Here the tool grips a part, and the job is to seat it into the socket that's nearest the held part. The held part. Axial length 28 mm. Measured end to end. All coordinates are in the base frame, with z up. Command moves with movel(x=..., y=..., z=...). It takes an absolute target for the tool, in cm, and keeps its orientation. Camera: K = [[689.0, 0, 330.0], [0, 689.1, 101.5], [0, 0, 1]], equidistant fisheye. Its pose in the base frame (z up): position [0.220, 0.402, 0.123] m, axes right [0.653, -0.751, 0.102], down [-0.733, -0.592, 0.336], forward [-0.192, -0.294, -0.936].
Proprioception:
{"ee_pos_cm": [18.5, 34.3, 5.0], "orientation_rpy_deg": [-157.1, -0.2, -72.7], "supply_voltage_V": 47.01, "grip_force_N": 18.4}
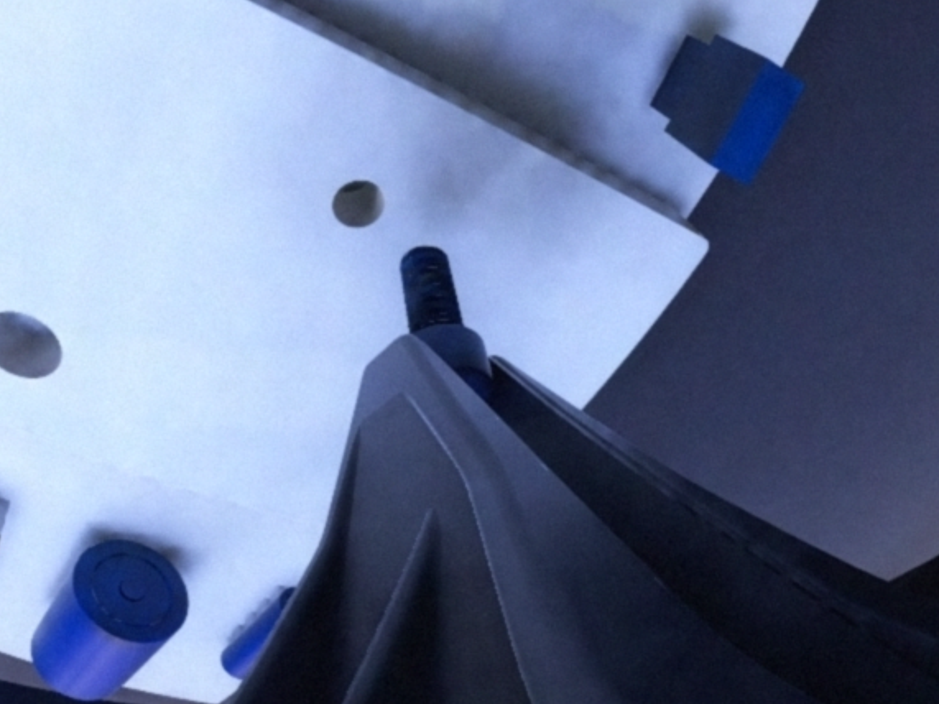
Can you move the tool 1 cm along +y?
movel(x=18.5, y=35.3, z=5.0)
